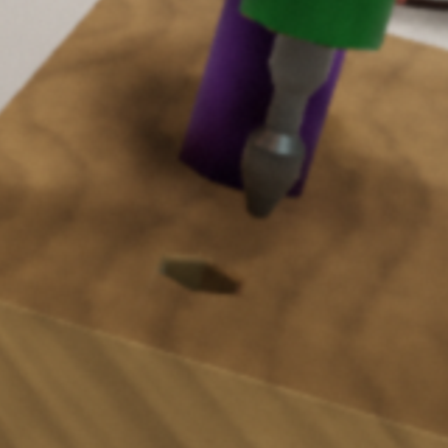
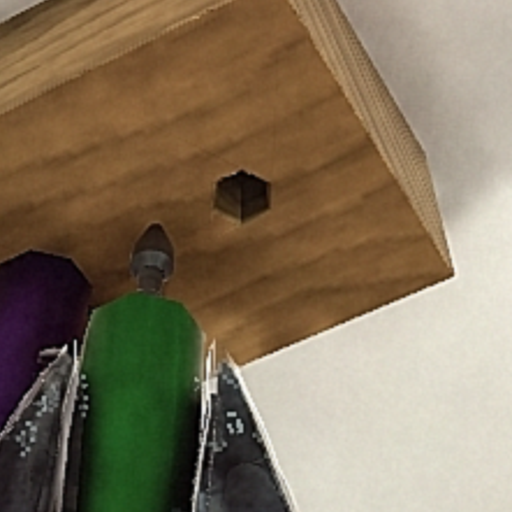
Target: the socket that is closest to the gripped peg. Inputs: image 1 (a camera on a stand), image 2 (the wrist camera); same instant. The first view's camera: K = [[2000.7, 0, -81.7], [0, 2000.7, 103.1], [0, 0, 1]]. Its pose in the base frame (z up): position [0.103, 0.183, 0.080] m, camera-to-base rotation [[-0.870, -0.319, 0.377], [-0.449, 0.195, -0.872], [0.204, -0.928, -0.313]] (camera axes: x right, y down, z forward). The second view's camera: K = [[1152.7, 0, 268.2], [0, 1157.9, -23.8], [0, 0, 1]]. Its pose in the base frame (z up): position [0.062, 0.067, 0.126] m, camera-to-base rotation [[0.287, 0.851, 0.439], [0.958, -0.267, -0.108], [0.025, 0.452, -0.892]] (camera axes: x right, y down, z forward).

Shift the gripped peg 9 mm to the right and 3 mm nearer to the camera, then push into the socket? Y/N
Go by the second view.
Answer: Yes. It's already straight, so go ahead.
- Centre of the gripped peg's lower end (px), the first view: (256, 216)
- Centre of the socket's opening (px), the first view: (201, 274)
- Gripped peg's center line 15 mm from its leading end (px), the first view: (307, 38)
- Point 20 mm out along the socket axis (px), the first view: (269, 26)
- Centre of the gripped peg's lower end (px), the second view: (155, 228)
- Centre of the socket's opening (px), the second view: (241, 197)
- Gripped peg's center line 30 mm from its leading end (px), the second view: (130, 458)
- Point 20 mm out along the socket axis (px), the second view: (242, 330)
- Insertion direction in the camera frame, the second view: [-0.02, -0.45, 0.89]
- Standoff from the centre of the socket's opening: 3 mm
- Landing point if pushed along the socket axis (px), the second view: (157, 213)
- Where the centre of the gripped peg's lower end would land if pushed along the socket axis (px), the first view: (248, 244)

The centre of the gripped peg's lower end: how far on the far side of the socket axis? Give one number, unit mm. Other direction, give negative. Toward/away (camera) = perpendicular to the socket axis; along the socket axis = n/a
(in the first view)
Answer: +9

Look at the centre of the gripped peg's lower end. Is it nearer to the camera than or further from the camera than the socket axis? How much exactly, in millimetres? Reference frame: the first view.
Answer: Further, 9 mm
